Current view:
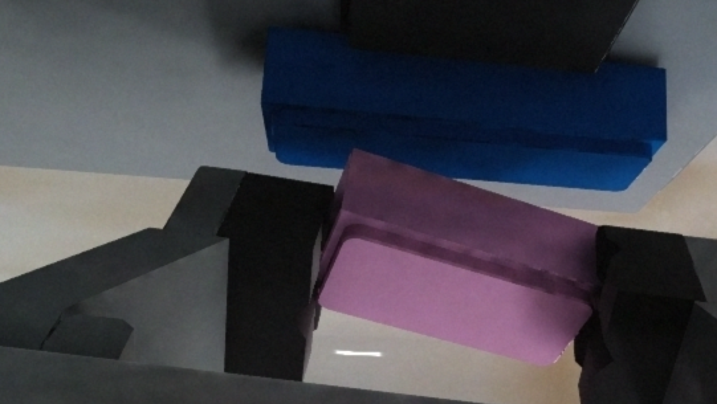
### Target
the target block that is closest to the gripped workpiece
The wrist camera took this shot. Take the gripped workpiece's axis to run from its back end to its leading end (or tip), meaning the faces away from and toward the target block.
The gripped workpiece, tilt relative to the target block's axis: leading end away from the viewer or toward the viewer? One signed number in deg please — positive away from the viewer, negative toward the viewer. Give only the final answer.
26

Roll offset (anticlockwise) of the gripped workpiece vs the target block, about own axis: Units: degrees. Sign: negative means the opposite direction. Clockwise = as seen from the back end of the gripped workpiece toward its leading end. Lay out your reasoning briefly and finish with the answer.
Across its leading end, its midline runs from (334, 193) to (581, 267)
Matched to the target block, that would run from (329, 212) to (590, 251)
So it's rolled about 12° clockwise
So: -12

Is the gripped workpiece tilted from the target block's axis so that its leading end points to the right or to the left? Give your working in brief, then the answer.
Leading end at (462, 232)
10 mm back along its center line: (456, 296)
If it were straight, that would be at (459, 312)
The difference has a component of 3.3 px to the left
At about 8.6 px/mm, that's 3.3 / 8.6 = 0.4 mm
Its back end leans asin(0.4 / 10) = 2° that way, so its leading end points to the right
So: Right

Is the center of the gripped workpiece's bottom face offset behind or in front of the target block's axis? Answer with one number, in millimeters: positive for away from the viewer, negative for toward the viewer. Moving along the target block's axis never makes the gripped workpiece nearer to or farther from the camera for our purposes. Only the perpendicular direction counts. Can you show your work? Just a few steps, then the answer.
Leading end at (462, 232), target block at (463, 161)
Gap along the axis ≈ 9.2 mm
Pushed straight on, it lands at (465, 160)
Its miss has a component of 1.0 px toward the viewer
Scale that way ≈ 2.82 px/mm
Offset = 1.0 / 2.82 = 0.4 mm
So: -0.4

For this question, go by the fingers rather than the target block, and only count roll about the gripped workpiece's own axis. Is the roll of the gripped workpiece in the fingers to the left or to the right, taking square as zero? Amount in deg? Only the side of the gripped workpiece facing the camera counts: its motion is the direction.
13 degrees right
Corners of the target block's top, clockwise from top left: (268, 123), (658, 157), (625, 193), (275, 165)
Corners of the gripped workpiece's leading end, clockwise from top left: (352, 147), (610, 229), (555, 303), (317, 235)
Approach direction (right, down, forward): [0.01, -0.96, 0.27]
